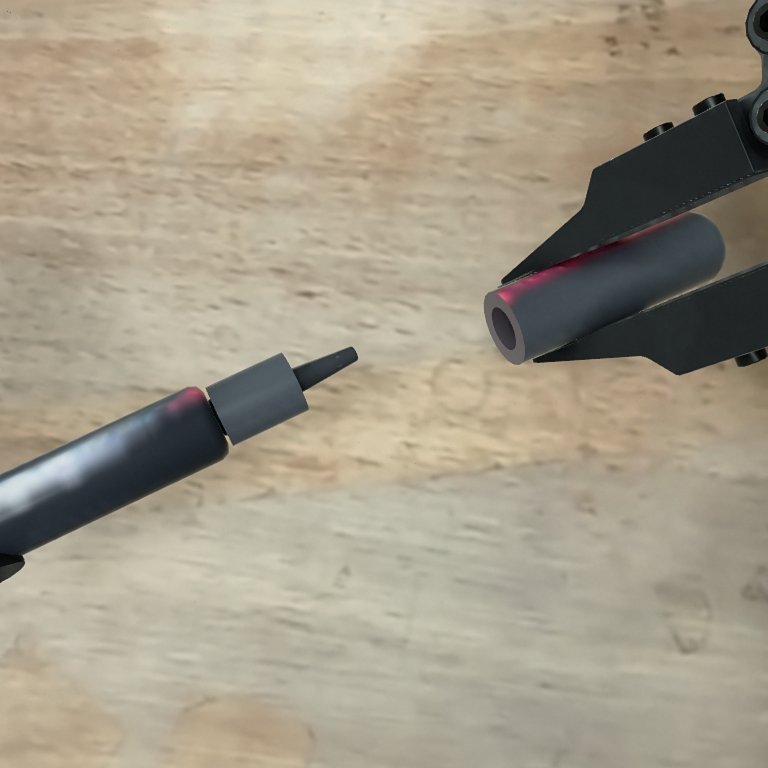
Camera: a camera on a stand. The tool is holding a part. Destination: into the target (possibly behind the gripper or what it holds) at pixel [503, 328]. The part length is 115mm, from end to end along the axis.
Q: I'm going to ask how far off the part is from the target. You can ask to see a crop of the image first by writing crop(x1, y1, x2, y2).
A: crop(170, 150, 580, 560)
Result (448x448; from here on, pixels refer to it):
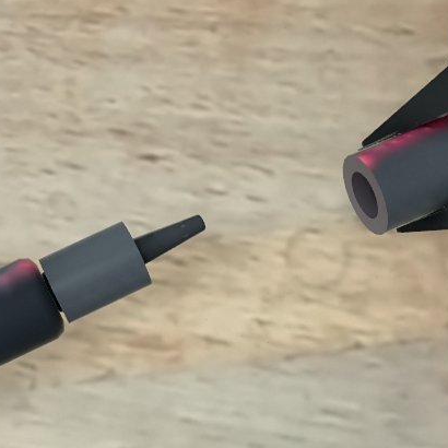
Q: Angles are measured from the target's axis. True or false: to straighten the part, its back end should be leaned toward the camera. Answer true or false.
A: true
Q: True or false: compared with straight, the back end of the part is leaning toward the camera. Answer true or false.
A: false
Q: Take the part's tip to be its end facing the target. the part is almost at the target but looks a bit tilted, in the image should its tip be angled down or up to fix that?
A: its tip should be angled down.
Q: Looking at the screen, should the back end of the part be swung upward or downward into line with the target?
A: upward
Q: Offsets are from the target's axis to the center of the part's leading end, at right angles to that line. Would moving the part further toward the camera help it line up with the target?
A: No
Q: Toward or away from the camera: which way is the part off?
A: Toward the camera
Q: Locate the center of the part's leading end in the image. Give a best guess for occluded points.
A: x=202, y=221
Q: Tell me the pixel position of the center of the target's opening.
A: x=364, y=195
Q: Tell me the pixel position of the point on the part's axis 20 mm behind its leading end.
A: x=94, y=272
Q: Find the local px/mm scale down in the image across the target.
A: 5.6
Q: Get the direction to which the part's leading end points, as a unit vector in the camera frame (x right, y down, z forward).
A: [0.89, -0.43, 0.17]
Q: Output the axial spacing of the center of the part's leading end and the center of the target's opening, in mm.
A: 29.7
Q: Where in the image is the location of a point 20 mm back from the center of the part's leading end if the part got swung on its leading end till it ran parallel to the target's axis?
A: x=93, y=267
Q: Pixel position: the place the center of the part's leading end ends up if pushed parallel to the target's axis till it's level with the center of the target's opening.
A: x=354, y=158
